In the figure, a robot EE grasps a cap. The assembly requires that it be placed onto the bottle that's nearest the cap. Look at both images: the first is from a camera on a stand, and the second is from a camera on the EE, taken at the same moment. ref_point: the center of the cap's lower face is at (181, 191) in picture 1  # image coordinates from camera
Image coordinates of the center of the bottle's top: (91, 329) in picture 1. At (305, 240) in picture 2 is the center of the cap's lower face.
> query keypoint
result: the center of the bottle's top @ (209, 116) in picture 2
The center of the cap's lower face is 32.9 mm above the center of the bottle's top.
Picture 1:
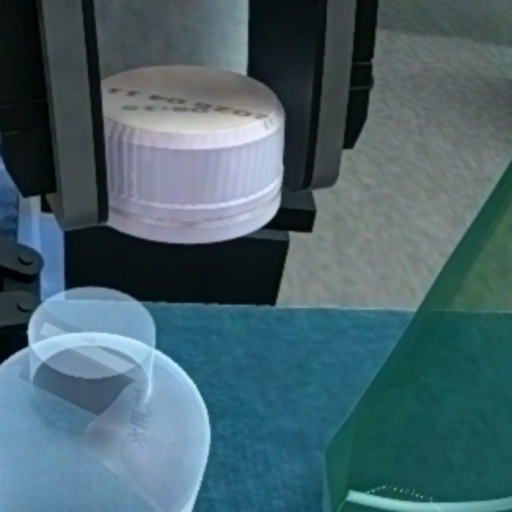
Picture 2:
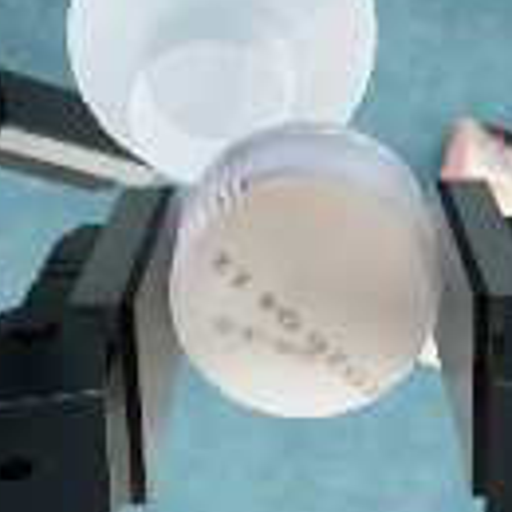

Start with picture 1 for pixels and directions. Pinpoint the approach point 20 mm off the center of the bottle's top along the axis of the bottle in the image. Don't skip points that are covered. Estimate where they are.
(92, 249)
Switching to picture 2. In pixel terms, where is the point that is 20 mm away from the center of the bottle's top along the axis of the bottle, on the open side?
(201, 172)
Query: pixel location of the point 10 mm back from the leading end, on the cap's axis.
(306, 271)
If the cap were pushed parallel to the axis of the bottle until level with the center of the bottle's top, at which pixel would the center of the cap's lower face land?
(301, 138)
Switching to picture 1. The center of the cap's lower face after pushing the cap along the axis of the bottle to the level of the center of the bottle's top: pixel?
(167, 332)
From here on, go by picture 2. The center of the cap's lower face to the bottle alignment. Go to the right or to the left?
left
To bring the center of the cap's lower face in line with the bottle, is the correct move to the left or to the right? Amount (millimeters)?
14.5 mm left
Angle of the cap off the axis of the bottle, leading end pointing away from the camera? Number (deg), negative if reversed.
7
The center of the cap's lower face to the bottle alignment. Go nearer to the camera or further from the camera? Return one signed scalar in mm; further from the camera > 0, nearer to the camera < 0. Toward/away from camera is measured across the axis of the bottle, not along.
-3.0
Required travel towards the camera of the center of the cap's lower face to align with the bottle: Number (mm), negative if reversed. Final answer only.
3.0
